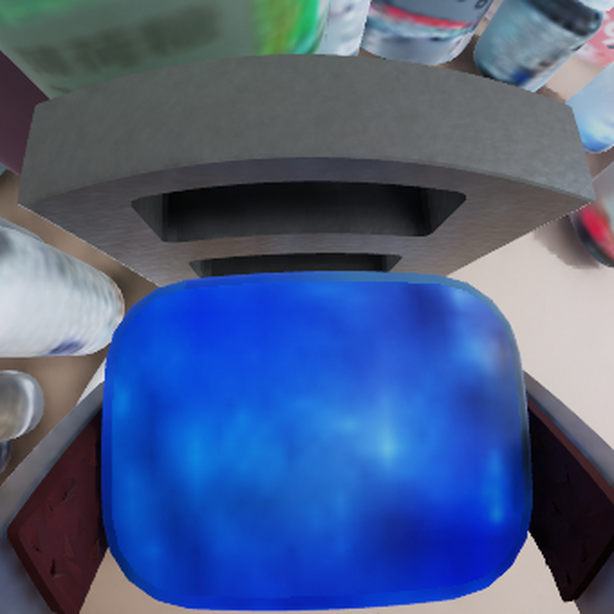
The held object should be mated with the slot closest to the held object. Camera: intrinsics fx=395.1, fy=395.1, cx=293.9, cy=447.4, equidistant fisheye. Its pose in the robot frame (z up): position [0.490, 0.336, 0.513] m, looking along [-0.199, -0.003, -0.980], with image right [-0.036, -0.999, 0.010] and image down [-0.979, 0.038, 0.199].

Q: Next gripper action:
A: Tilt the held object's rear end 14 deg away from the viewer, pivoting on its leading end. Shift the held object 1.6 mm to the left and 13.5 mm away from the viewer. Then guide it straight in.
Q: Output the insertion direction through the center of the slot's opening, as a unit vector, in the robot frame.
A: [1.00, 0.00, 0.00]
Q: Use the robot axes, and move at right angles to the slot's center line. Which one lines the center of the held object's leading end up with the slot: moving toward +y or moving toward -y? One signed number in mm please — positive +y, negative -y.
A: 0.9
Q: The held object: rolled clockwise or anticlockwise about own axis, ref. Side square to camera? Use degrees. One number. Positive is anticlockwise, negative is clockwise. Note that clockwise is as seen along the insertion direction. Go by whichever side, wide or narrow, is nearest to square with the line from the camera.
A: -2
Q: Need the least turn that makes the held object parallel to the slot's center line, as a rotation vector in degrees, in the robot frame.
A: [0, -14, 1]
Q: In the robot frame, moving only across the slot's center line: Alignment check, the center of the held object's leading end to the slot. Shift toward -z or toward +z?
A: -z
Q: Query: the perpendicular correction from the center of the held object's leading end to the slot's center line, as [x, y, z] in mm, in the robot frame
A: [0.0, 0.9, -13.6]
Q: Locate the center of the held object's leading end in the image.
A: (311, 300)
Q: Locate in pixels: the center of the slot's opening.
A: (299, 211)
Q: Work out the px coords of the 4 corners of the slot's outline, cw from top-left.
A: (122, 200), (476, 194), (426, 238), (166, 244)
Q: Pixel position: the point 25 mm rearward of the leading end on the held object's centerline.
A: (316, 441)
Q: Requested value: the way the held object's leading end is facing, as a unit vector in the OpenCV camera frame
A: [-0.03, -1.00, 0.04]
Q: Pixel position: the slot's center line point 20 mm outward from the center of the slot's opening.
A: (303, 297)
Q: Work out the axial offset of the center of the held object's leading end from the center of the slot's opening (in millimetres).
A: 22.9
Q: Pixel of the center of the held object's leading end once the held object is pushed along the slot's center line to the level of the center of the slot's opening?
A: (306, 185)
